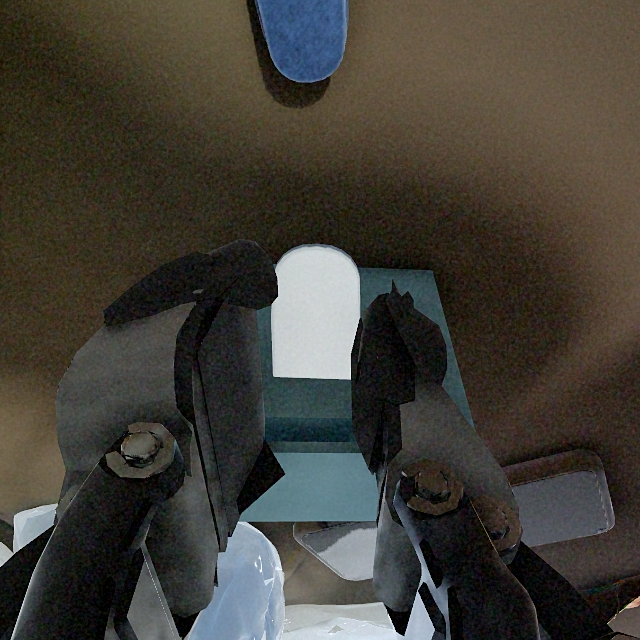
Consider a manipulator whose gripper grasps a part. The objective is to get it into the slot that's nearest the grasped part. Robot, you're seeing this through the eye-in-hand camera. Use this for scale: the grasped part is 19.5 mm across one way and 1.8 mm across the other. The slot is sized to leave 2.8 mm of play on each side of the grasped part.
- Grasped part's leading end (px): (314, 376)
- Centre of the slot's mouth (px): (308, 429)
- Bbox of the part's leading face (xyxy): [273, 371, 355, 380]
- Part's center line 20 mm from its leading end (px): (315, 311)
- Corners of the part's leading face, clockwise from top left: (273, 371), (355, 374), (355, 380), (273, 377)
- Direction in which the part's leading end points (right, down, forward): [-0.02, 0.75, 0.66]
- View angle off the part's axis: 43.2°
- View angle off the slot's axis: 34.1°
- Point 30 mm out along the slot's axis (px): (318, 355)
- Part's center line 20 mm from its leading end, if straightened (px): (323, 316)
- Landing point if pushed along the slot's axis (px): (306, 430)
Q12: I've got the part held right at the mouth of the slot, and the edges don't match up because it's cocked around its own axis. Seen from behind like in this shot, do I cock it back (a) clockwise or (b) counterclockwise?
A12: b
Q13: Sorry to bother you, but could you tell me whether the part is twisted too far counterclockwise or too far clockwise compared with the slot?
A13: Clockwise
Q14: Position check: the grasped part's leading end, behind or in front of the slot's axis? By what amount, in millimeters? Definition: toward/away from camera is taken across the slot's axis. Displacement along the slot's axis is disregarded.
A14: 0 mm
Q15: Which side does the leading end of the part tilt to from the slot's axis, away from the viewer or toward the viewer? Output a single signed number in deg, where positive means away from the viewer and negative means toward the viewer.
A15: -3.9
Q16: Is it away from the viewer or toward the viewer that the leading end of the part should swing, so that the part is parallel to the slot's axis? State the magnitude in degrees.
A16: 3.9° away
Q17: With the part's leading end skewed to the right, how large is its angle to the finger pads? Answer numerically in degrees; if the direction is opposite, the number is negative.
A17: -0.6
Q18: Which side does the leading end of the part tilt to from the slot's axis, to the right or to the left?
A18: Right
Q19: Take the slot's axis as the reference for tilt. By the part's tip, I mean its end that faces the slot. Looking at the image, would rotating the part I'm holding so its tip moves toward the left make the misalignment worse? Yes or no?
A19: No
